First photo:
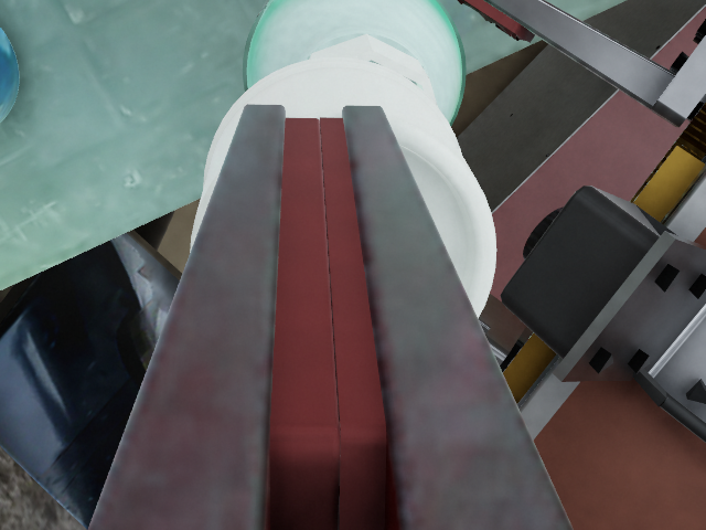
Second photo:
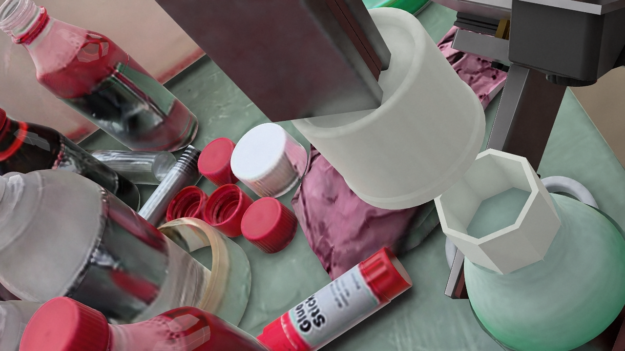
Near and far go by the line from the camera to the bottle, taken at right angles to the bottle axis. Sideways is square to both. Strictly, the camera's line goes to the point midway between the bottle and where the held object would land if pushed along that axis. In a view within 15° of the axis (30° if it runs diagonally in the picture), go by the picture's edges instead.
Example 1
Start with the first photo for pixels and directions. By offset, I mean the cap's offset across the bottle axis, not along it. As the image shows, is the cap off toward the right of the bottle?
No
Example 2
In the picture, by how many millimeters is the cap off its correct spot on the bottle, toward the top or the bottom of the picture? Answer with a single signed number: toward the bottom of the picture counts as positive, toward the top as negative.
-1.9 mm
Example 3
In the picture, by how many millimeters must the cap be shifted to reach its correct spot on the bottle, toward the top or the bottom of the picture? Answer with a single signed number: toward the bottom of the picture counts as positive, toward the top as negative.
+1.9 mm
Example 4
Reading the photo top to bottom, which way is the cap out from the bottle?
Toward the top
